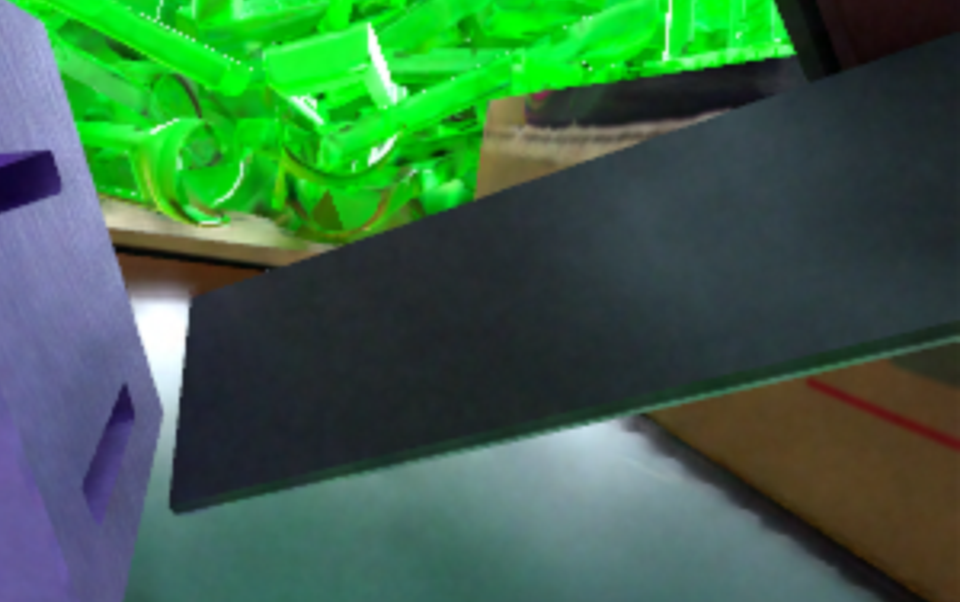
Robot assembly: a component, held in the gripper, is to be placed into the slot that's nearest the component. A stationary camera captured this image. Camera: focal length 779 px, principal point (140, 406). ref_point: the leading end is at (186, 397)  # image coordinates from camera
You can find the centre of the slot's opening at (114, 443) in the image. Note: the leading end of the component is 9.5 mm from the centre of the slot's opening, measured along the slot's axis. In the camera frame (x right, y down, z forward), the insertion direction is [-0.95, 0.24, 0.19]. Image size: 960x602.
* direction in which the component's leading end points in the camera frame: [-0.88, 0.26, 0.39]
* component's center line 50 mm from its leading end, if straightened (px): (704, 265)
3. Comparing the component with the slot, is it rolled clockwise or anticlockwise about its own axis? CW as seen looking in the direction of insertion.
anticlockwise
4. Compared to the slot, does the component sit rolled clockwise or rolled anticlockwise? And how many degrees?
anticlockwise, 24°
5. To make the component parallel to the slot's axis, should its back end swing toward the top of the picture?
no
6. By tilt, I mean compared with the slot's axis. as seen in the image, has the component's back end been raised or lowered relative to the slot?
it's been raised.
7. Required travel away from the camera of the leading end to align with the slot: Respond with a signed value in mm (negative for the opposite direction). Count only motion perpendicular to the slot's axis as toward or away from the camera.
3.1
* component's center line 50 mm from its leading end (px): (754, 231)
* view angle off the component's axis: 70°
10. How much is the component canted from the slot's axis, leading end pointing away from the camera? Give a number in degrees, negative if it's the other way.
12
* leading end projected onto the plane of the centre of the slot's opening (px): (101, 419)
